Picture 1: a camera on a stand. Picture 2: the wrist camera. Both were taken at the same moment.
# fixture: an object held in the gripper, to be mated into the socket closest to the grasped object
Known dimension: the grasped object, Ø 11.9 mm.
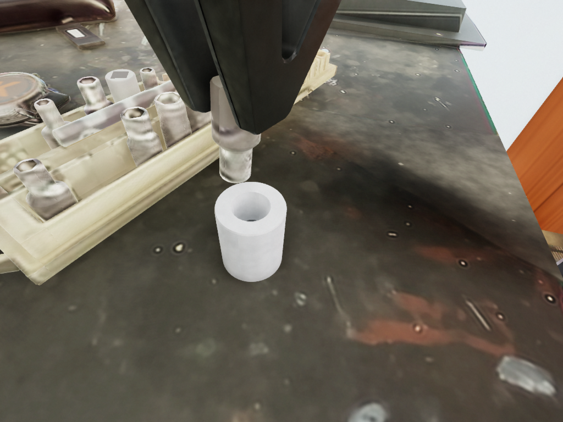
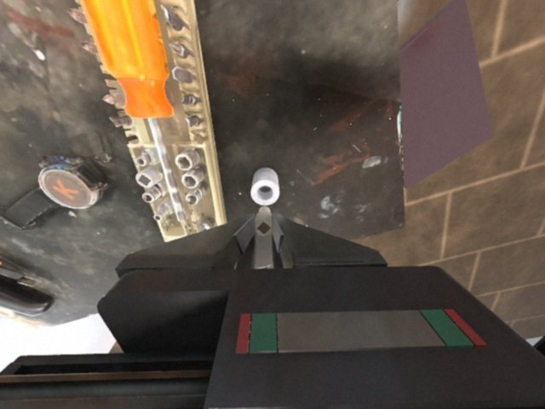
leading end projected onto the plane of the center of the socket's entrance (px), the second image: (265,199)
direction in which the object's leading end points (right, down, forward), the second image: [-0.02, -0.39, 0.92]
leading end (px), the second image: (264,211)
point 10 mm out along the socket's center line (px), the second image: (264,198)

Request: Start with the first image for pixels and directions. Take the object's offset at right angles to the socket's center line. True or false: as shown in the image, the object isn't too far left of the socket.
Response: False
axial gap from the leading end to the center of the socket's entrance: 18.1 mm
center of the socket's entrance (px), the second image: (265,193)
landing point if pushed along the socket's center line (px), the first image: (238,216)
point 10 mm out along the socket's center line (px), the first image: (250,184)

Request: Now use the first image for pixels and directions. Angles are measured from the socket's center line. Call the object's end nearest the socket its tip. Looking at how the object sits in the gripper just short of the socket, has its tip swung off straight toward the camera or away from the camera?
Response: Its tip has swung 5° toward the camera.
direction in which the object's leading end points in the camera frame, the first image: [-0.13, 0.73, 0.67]

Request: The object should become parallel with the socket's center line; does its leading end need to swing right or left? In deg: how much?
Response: right, 5°

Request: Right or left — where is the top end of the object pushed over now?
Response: It is pushed over to the right.

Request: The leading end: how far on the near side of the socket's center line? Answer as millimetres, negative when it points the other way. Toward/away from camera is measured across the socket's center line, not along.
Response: 4.4
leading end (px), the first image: (235,174)
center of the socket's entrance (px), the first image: (250,206)
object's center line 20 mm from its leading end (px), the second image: (264,224)
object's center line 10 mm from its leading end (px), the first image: (236,142)

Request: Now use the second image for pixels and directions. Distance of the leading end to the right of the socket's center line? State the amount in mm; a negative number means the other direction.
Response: 0.2

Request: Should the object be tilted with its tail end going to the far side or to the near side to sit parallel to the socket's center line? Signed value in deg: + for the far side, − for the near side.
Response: 7

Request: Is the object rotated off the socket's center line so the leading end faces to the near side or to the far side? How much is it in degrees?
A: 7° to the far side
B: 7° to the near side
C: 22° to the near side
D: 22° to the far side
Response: A

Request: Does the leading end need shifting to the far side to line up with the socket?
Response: no

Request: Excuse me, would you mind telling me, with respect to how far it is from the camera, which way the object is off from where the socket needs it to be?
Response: Too far from the camera
